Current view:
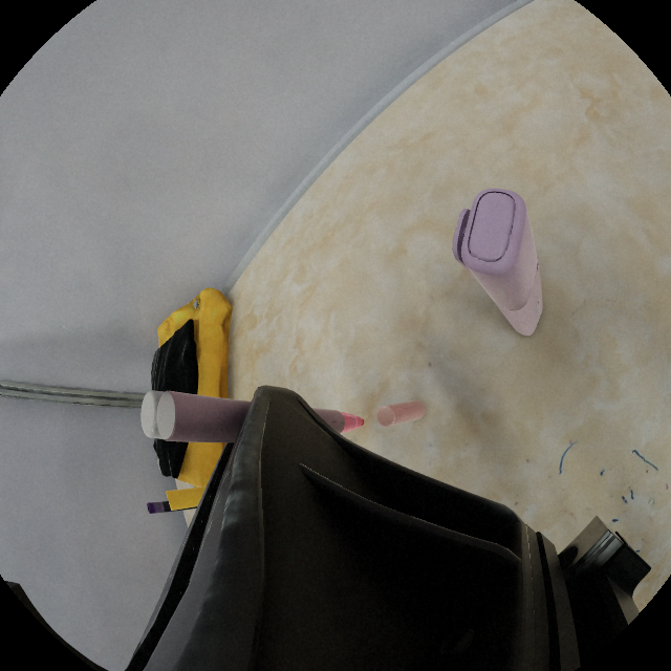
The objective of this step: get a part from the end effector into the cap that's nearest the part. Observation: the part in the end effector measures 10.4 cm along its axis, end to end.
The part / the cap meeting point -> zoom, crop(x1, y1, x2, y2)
crop(310, 370, 430, 490)
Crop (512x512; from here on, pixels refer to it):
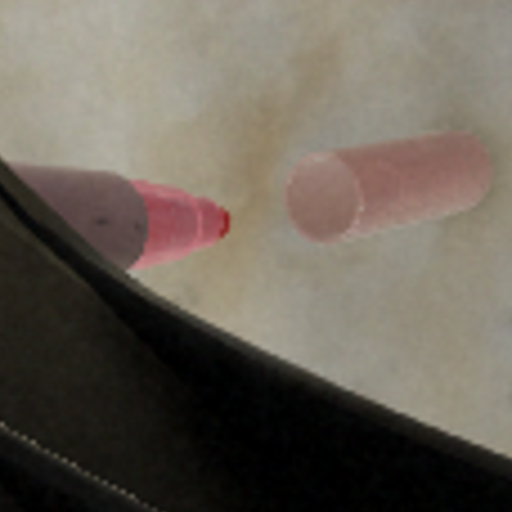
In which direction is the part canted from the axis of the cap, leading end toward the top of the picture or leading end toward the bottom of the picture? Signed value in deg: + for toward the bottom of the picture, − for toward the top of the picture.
4
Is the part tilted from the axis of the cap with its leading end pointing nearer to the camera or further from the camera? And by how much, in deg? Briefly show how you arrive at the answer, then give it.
Leading end at (222,222)
30 mm back along its center line: (80,226)
If it were straight, that would be at (40,254)
The difference has a component of 39.8 px nearer to the camera
At about 7.3 px/mm, that's 39.8 / 7.3 = 5.5 mm
Its back end leans asin(5.5 / 30) = 11° that way, so its leading end points further from the camera
=> Further, 11°
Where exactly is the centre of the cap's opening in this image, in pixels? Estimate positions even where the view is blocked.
(321,198)
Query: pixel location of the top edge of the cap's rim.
(314,158)
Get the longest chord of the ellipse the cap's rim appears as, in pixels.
81 px
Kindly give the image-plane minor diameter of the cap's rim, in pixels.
69 px
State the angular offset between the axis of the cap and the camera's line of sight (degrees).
33°
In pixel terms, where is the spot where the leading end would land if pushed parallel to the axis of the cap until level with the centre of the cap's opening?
(326,201)
